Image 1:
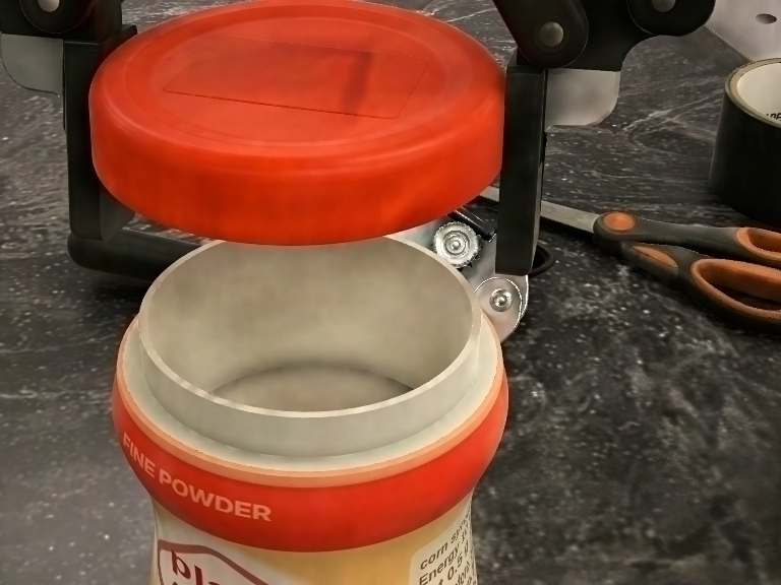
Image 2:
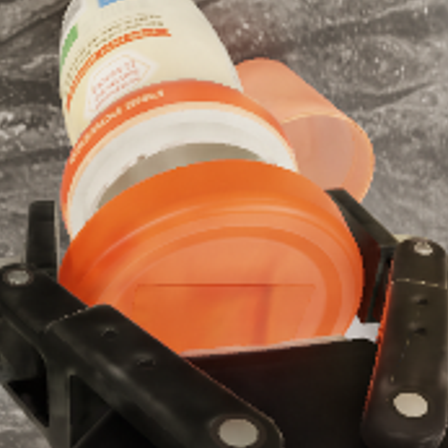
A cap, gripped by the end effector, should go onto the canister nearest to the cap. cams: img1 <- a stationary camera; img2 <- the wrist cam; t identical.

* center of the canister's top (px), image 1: [310, 309]
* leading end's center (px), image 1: [300, 141]
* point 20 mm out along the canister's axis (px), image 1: [309, 217]
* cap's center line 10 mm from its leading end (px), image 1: [299, 90]
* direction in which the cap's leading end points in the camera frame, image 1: [-0.01, 0.84, 0.54]
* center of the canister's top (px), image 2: [192, 232]
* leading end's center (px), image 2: [207, 288]
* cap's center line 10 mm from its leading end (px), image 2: [215, 317]
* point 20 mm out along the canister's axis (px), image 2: [207, 278]
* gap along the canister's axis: 31 mm
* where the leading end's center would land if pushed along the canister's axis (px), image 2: [184, 212]
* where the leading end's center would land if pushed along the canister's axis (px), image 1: [302, 286]
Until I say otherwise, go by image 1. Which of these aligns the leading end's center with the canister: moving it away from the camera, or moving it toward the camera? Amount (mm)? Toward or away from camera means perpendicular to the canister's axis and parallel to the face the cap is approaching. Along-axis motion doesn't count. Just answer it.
toward, 8 mm
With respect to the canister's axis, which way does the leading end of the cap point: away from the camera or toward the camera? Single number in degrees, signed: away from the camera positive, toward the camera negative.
-0.5
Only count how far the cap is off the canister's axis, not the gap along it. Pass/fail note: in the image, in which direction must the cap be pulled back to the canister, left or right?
Right
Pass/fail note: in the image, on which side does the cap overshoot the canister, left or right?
Left
